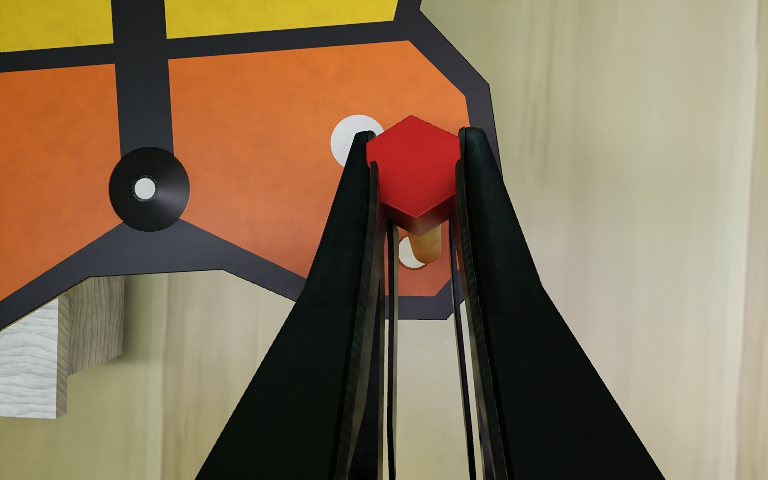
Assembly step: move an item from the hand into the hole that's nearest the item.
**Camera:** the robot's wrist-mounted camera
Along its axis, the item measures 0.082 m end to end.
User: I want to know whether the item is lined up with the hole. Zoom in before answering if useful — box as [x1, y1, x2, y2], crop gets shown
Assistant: [380, 200, 480, 300]
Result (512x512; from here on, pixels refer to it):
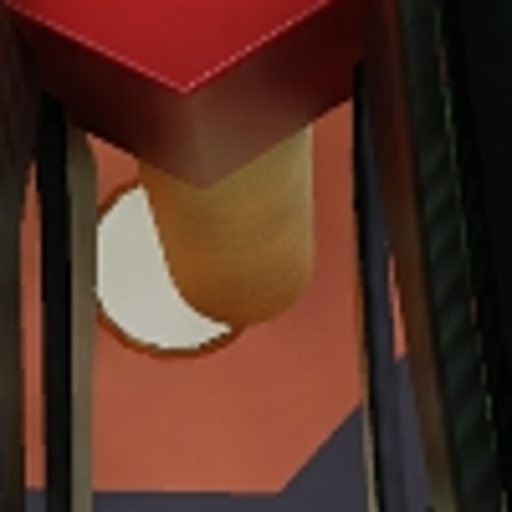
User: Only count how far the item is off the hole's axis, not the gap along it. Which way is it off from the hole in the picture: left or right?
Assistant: Right
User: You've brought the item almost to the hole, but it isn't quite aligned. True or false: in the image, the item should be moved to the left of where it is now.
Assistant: True
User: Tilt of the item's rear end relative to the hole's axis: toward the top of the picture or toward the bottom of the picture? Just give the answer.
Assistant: Up
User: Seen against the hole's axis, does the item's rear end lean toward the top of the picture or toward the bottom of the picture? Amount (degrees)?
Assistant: Up, 11 degrees
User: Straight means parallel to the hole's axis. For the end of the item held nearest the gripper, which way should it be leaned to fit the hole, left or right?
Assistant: right
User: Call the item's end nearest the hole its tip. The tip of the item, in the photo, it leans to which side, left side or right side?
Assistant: right
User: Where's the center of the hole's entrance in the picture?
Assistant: (173, 265)
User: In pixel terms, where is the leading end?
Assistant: (241, 258)
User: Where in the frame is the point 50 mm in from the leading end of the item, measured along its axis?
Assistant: (208, 54)
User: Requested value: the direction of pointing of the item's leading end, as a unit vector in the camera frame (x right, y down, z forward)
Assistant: [0.09, 0.18, 0.98]
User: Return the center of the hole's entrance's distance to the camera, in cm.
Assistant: 19.0 cm
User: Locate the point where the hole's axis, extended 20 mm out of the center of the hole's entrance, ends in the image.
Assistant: (166, 277)
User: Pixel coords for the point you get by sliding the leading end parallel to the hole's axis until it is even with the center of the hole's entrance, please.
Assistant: (240, 256)
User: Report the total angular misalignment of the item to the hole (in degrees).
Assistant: 11 degrees
